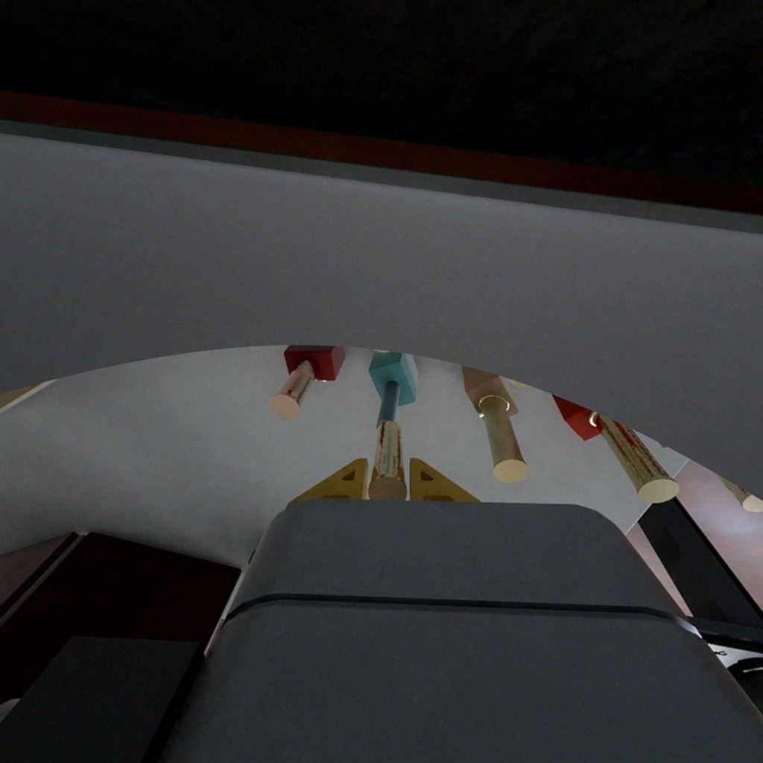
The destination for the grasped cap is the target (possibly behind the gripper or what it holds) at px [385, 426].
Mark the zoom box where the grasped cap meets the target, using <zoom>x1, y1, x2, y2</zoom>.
<zoom>350, 390, 450, 490</zoom>
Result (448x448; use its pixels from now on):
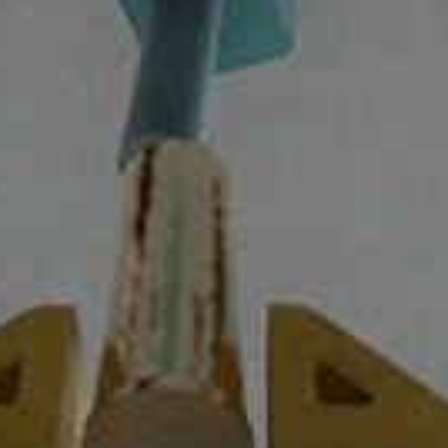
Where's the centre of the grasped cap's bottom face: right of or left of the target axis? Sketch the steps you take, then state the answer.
Leading end at (177, 189), target at (157, 166)
Gap along the axis ≈ 4.2 mm
Pushed straight on, it lands at (181, 165)
Its miss has a component of 23.6 px right
Scale that way ≈ 8.84 px/mm
Offset = 23.6 / 8.84 = 2.7 mm
Final answer: right
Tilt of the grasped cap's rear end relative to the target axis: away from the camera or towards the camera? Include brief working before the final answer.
If it were straight, the grasped cap would be seen about 41° from end-on
It's seen about 30° from end-on
Its rear end leans 41 - 30 = 11° towards the camera, so its leading end points away from the camera
Final answer: towards
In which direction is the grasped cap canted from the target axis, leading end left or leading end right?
left
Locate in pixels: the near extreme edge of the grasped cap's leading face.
(185, 140)
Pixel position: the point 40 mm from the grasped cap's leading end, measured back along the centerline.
(169, 424)
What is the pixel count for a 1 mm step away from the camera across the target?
6.7
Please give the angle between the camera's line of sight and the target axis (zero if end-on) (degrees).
40 degrees
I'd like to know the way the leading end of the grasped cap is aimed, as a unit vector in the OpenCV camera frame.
[0.04, -0.37, 0.93]
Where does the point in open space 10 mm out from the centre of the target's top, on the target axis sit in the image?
(146, 225)
